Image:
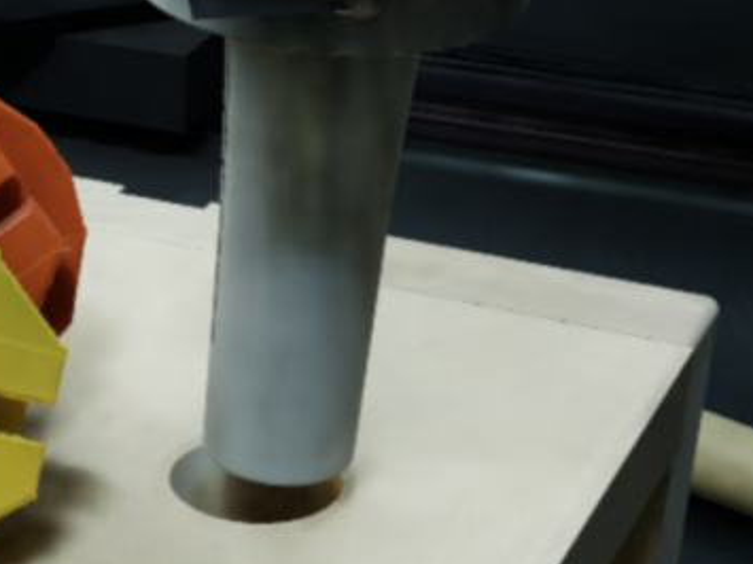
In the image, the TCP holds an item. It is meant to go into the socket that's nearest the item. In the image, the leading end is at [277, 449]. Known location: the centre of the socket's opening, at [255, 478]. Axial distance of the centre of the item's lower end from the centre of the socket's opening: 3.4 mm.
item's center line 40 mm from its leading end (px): [322, 42]
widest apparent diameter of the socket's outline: 173 px
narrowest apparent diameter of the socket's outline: 87 px
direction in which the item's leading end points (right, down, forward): [-0.01, 0.85, 0.52]
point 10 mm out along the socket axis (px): [259, 384]
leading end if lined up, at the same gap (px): [256, 446]
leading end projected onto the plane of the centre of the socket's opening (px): [276, 481]
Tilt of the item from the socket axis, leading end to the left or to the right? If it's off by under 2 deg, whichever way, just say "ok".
left
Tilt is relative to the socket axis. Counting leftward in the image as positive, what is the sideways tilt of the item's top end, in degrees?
-3°
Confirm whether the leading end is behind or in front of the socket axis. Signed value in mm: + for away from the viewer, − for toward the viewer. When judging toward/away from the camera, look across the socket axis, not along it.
0
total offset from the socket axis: 2 mm
